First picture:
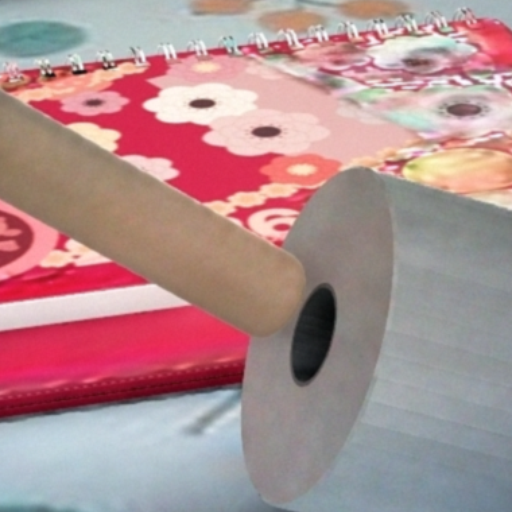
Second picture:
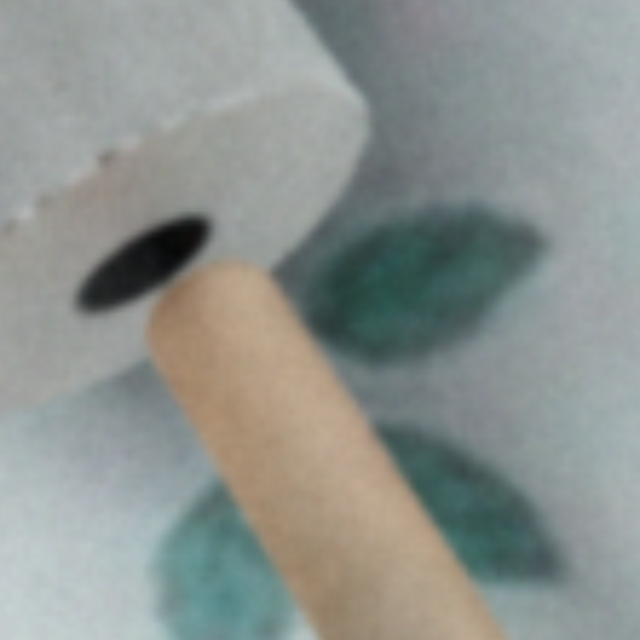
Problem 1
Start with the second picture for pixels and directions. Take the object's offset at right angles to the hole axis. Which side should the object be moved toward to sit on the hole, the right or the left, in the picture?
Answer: left

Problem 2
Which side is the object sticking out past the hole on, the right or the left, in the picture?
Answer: right

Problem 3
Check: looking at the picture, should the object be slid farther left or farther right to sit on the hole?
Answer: Farther left

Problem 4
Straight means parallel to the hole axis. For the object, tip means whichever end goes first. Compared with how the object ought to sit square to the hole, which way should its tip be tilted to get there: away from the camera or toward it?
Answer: Toward it

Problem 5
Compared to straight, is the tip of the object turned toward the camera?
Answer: No

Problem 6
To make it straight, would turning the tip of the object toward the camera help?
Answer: Yes

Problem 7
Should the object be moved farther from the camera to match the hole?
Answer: Yes
